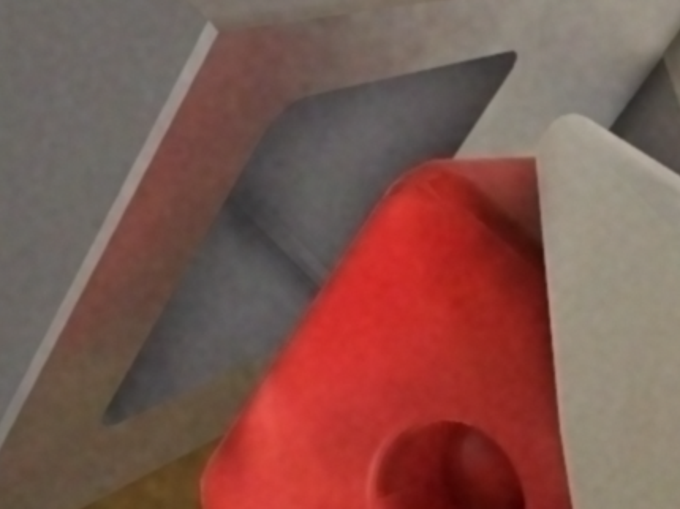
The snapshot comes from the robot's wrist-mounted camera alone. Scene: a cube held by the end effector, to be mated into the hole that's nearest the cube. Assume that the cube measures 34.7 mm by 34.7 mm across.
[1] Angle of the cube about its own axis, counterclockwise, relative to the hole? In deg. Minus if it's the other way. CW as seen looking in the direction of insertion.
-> -10
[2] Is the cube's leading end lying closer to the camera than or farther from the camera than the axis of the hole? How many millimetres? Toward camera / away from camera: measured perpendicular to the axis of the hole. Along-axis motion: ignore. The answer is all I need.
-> 0 mm
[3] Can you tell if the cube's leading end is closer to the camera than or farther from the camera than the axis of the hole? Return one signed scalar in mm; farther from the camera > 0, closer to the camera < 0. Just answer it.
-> 0
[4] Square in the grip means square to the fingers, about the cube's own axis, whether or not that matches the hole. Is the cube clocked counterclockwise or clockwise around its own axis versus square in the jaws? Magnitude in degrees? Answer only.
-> counterclockwise, 1°
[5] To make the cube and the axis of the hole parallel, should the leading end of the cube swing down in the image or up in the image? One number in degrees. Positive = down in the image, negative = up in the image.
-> -2
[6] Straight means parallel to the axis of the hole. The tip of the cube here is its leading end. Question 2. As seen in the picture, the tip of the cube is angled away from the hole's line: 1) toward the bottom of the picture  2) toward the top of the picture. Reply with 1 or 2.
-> 1
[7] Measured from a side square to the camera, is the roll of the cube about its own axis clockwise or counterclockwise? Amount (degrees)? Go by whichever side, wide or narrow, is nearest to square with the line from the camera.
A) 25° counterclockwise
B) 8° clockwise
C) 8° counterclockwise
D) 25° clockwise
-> A
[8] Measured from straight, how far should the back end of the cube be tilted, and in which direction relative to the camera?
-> 4°, away from the camera
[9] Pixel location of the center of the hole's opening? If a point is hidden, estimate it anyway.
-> (320, 230)
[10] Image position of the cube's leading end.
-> (395, 309)
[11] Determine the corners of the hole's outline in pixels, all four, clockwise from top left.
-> (281, 101), (527, 47), (347, 317), (90, 436)
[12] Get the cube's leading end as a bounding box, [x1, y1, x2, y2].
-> [167, 145, 586, 504]
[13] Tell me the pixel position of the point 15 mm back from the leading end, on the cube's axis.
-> (526, 430)
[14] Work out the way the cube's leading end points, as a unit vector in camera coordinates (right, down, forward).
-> [-0.71, -0.62, 0.33]
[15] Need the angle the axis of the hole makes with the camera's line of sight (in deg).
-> 71°
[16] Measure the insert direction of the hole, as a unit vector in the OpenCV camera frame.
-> [-0.70, -0.66, 0.27]
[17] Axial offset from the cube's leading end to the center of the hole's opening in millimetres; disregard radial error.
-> 10 mm
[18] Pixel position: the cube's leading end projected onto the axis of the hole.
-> (398, 307)
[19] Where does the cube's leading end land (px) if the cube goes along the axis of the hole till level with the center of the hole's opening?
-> (317, 232)
